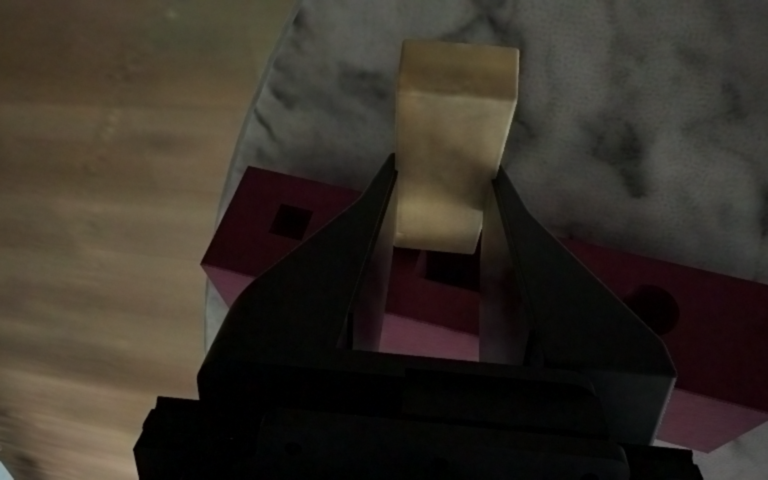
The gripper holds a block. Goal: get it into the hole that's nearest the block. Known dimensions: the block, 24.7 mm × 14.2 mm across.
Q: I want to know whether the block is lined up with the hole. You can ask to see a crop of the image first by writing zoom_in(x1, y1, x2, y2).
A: zoom_in(250, 0, 680, 430)
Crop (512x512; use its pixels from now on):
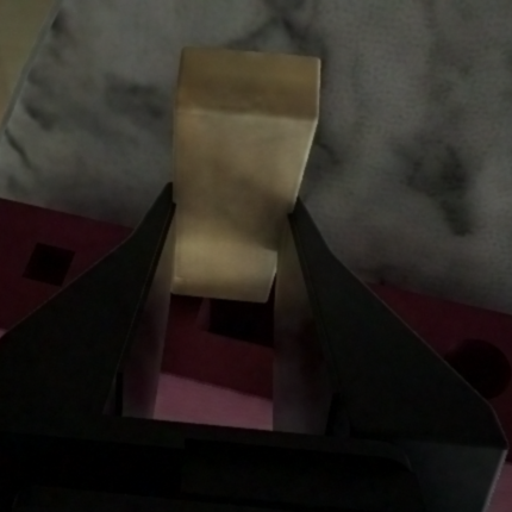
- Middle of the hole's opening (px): (251, 313)
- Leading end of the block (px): (221, 275)
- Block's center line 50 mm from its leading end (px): (236, 164)
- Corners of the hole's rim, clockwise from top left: (210, 275), (309, 299), (296, 354), (193, 328)
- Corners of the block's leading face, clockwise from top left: (176, 246), (270, 255), (267, 304), (170, 295)
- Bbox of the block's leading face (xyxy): [170, 246, 270, 304]
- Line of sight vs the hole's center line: 27°
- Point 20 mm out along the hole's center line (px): (255, 275)
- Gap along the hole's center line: 0.0051 m
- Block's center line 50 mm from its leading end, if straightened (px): (224, 152)
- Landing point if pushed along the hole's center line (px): (220, 284)
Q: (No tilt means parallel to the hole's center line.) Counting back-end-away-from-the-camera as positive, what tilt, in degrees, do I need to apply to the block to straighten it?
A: 3 degrees
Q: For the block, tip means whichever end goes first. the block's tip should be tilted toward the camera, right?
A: yes
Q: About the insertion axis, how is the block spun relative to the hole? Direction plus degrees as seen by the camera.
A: CCW 10°
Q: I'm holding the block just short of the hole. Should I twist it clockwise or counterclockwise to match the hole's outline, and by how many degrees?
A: Clockwise, 10 degrees.
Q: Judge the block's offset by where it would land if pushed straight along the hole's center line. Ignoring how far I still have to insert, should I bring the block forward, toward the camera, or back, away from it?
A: I should bring it forward.
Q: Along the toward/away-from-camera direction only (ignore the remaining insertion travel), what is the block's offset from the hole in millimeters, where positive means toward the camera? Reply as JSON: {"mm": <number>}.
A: {"mm": -8.0}
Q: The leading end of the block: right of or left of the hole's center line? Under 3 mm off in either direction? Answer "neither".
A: Left
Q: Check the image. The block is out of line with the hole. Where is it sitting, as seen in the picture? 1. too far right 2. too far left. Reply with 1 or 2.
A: 2
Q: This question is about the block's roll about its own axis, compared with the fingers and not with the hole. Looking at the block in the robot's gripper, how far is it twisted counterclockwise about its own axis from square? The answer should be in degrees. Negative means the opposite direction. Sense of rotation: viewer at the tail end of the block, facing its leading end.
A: -1
